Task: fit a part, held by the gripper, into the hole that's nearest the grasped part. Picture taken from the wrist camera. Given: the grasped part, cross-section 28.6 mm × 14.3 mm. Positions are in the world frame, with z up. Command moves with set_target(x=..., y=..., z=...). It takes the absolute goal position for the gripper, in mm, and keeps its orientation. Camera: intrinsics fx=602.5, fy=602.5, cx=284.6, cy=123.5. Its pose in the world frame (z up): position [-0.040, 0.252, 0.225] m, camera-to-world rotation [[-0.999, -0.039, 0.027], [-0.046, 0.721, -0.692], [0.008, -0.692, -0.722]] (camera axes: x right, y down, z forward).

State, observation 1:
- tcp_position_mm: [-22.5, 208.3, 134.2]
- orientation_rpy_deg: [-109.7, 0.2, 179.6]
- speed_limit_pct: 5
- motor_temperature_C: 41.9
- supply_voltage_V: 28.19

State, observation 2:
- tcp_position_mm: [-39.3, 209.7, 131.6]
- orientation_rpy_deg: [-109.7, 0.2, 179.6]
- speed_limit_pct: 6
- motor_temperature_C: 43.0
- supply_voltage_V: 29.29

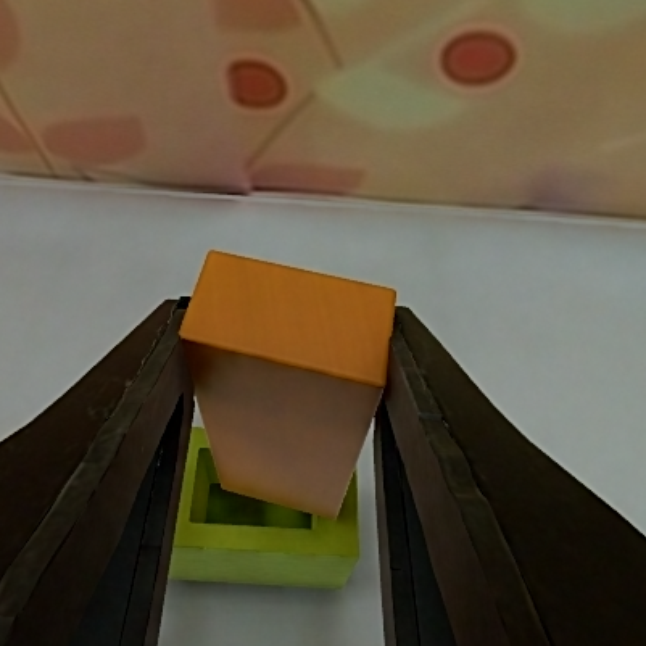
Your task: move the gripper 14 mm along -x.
set_target(x=-53.3, y=209.7, z=131.6)

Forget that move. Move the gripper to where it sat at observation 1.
set_target(x=-22.5, y=208.3, z=134.2)
